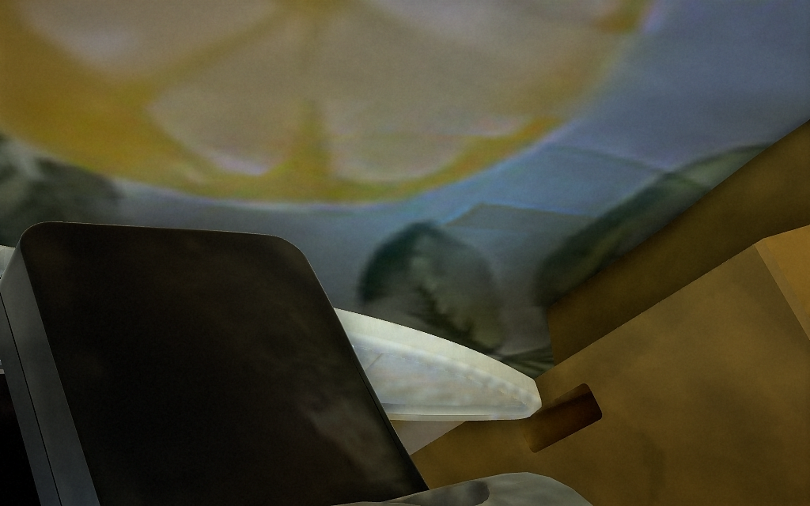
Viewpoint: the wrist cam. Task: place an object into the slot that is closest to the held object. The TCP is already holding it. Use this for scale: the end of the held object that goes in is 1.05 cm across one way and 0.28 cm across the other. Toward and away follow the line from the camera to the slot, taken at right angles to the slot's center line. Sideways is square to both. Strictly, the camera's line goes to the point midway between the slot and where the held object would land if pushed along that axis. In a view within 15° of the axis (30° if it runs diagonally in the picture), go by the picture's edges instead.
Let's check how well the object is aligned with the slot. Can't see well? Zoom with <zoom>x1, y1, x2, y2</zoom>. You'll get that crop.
<zoom>350, 86, 770, 506</zoom>
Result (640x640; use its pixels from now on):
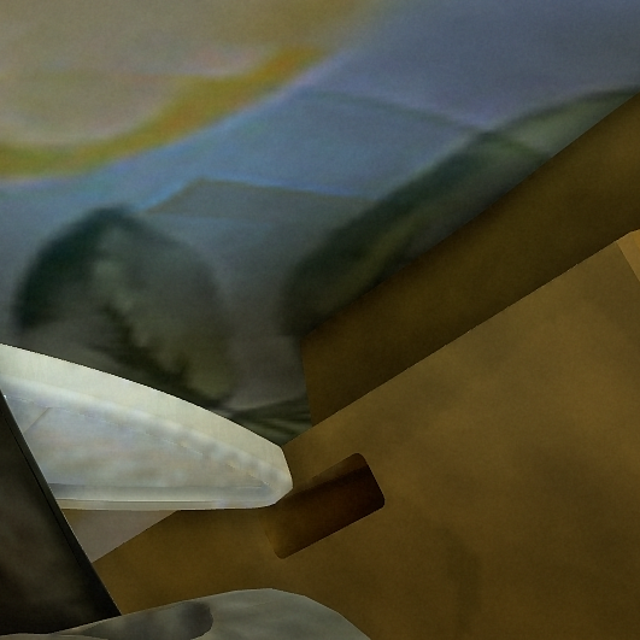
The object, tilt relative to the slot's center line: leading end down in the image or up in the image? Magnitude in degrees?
Down, 22 deg
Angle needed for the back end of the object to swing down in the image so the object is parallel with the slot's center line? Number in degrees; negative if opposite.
22
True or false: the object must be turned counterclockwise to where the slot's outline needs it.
False
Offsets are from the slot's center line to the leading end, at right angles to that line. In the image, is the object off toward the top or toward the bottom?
Top
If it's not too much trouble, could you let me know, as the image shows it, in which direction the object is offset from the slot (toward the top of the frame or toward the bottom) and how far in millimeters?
Toward the top of the frame, 2.6 mm
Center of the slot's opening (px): (318, 508)
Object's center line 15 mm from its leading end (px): (93, 446)
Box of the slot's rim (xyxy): [254, 449, 388, 561]
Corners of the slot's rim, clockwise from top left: (254, 510), (360, 449), (388, 504), (278, 561)
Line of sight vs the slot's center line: 46 deg
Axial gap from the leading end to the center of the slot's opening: 2.8 mm
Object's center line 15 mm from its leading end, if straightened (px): (105, 545)
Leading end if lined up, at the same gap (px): (289, 520)
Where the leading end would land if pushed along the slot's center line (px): (309, 467)
